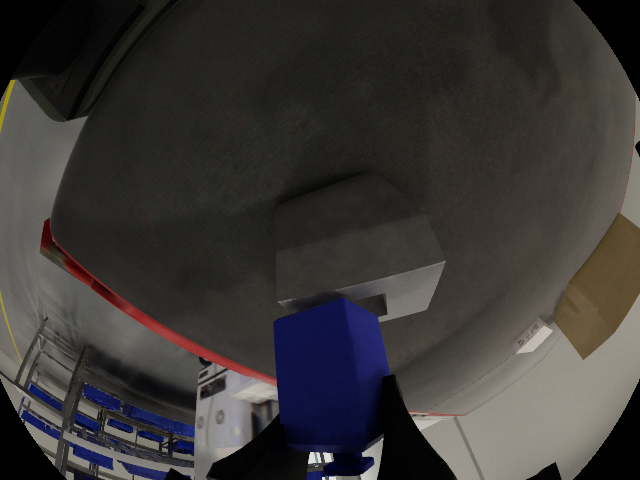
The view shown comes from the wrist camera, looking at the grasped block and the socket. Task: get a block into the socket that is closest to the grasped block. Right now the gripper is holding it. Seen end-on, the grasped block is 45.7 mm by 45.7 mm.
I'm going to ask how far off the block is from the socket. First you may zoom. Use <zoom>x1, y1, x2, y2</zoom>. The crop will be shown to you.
<zoom>110, 120, 470, 480</zoom>
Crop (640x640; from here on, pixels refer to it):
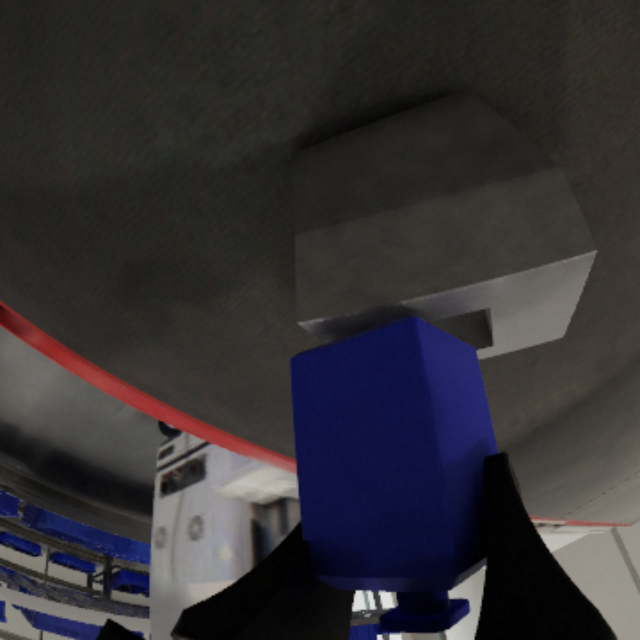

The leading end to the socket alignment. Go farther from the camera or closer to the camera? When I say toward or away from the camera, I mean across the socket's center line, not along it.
Farther

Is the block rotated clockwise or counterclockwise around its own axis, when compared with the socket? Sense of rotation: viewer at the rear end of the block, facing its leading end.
Counterclockwise

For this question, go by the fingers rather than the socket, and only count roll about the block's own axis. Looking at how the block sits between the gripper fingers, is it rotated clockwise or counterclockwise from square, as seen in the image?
Counterclockwise

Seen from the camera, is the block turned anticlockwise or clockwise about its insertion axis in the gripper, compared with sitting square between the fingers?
Anticlockwise

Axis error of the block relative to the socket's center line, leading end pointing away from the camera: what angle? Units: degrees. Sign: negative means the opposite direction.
1

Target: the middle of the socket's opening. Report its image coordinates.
(429, 343)

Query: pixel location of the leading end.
(386, 350)

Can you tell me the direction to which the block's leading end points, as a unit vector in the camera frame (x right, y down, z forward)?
[-0.12, -0.79, 0.60]

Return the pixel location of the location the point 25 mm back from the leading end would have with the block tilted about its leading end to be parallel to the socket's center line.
(396, 423)

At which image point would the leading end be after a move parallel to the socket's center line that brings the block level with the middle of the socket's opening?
(385, 335)

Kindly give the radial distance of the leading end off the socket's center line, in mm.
23
